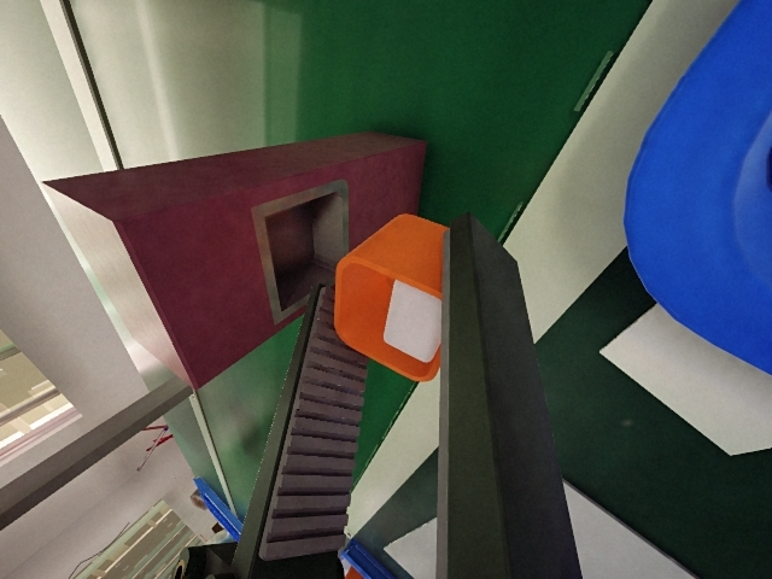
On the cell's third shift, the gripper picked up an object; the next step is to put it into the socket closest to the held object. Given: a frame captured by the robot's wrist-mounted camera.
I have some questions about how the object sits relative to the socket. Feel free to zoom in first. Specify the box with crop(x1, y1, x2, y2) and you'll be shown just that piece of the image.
crop(240, 100, 490, 350)
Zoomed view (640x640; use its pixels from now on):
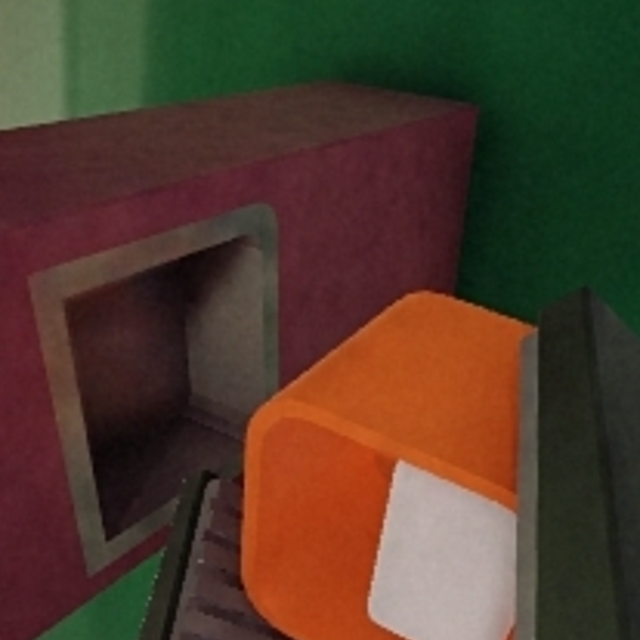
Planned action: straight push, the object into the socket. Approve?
Not yet. Swing the object's tail end 7° toward the viewer, pivoting on its leading end. Then push it straight in.
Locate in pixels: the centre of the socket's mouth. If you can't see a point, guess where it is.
(185, 382)
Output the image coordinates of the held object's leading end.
(320, 437)
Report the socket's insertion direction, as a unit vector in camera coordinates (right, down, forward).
[-0.84, -0.35, 0.40]
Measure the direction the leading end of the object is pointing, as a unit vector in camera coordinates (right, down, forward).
[-0.87, -0.39, 0.28]
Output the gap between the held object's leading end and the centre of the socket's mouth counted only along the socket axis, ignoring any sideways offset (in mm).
22.4
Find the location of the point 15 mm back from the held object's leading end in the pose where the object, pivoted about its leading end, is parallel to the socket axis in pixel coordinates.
(427, 481)
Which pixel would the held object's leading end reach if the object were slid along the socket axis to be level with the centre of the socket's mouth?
(183, 383)
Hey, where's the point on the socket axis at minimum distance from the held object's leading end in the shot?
(321, 437)
